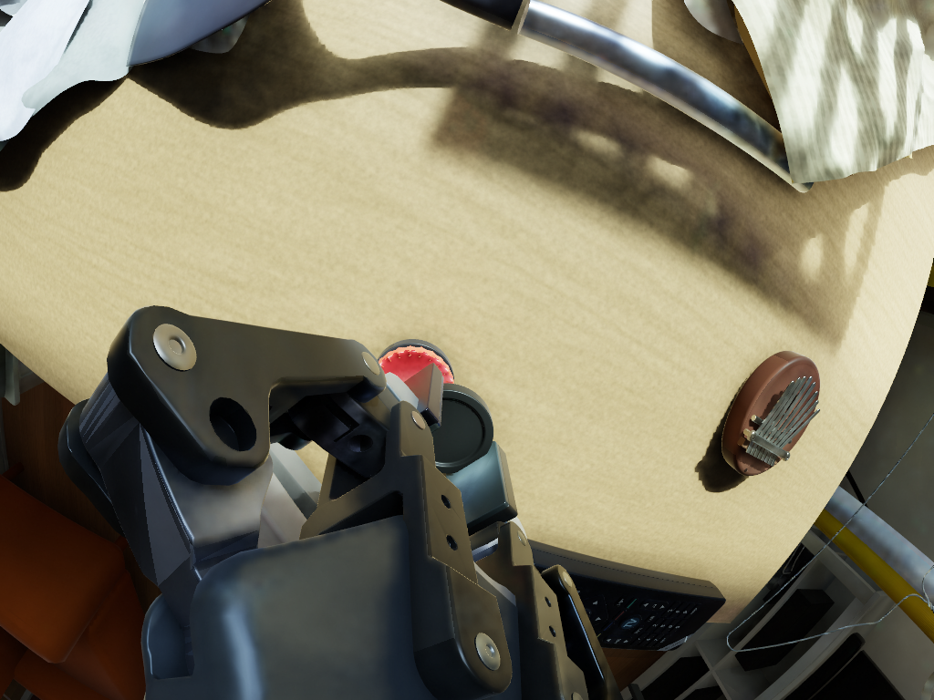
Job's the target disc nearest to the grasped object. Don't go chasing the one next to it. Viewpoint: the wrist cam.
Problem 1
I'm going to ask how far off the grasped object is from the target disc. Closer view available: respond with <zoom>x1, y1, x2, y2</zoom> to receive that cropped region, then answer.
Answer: <zoom>320, 250, 590, 520</zoom>
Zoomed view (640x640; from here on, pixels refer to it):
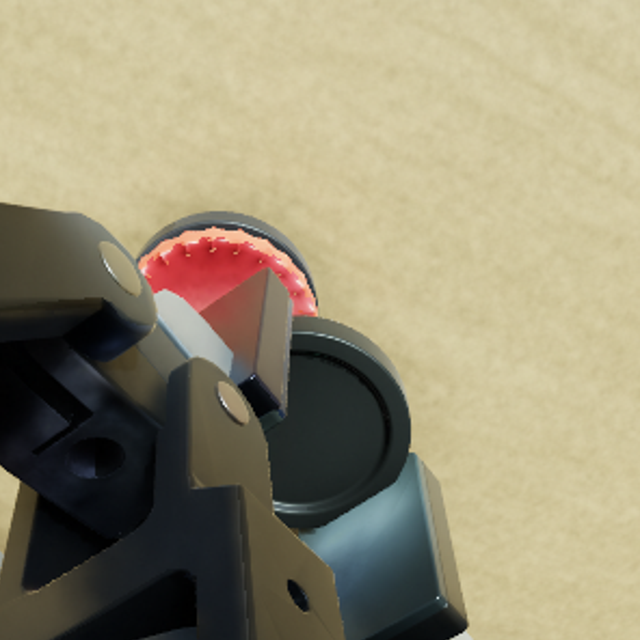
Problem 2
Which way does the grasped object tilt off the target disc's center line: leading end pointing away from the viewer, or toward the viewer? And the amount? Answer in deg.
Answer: Toward, 1.0°
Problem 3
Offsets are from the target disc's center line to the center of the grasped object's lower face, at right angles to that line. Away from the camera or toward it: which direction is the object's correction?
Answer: Toward the camera.
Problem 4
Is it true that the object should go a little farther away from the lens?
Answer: No
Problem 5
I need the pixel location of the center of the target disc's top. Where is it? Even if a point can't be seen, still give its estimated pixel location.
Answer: (215, 337)
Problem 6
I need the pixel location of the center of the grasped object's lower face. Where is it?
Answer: (299, 415)
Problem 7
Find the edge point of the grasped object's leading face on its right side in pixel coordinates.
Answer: (408, 417)
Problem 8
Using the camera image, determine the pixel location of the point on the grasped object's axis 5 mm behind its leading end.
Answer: (298, 431)
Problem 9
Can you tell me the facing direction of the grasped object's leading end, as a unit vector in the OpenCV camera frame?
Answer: [-0.02, -0.28, 0.96]
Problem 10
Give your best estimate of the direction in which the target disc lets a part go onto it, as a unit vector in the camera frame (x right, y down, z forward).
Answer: [-0.09, -0.27, 0.96]
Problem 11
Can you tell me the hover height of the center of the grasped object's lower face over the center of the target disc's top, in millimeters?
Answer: 10.3 mm
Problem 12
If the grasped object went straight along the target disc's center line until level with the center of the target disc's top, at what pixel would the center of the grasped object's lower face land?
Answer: (296, 386)
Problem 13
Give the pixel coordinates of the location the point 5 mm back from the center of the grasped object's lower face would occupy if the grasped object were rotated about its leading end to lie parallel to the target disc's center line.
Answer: (300, 430)
